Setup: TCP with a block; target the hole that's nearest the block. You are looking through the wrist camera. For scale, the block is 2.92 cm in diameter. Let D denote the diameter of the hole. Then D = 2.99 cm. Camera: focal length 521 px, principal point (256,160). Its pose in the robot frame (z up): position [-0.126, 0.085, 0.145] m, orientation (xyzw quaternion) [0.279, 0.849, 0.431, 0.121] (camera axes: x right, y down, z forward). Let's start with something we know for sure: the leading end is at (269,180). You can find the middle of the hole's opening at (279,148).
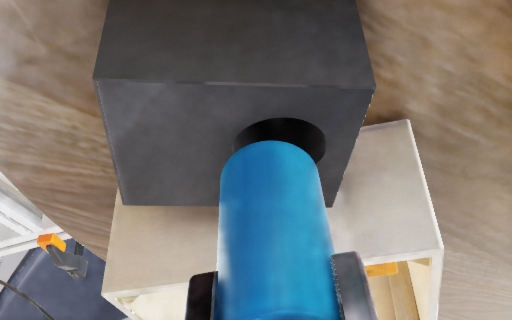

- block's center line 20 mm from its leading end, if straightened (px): (273,240)
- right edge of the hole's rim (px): (327,145)
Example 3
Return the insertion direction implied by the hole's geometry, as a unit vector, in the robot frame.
[0.00, 0.00, -1.00]
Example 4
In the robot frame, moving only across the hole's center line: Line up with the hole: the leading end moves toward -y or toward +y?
+y
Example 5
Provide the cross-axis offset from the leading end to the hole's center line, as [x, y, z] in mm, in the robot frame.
[-2.2, 3.6, 0.0]
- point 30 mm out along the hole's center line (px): (286,233)
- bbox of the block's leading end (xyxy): [220, 139, 318, 217]
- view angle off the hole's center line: 52°
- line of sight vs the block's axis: 38°
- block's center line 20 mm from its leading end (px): (273,226)
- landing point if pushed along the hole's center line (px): (267,146)
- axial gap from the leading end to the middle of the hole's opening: 0.013 m
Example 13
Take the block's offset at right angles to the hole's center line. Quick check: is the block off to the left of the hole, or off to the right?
It's off to the left.
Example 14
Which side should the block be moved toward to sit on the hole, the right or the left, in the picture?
right
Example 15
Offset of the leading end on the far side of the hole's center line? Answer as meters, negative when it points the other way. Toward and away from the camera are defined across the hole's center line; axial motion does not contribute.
-0.002
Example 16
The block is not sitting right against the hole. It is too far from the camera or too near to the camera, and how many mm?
Too near to the camera, by 2 mm.
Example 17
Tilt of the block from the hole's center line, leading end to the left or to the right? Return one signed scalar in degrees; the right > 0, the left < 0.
-1
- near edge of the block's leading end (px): (266,139)
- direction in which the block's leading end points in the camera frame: [-0.03, -0.58, 0.81]
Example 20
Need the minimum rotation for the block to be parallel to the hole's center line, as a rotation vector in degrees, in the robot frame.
[-15, 10, 0]
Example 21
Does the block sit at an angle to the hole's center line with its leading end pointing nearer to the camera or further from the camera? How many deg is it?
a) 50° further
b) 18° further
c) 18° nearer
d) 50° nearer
b
